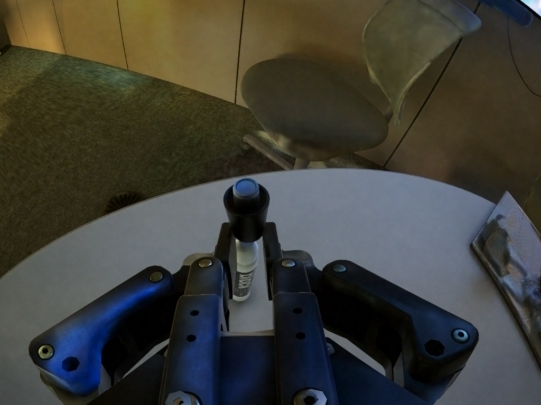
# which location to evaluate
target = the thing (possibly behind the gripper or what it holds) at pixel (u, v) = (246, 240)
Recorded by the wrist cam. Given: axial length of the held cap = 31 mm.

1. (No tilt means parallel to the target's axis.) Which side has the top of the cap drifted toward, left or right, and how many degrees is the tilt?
Left, 6°
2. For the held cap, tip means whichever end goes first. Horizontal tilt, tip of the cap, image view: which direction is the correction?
Left
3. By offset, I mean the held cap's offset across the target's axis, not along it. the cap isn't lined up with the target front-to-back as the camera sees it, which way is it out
forward, toward the camera
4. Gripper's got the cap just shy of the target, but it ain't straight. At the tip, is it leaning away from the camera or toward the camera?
Toward
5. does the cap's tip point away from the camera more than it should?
no
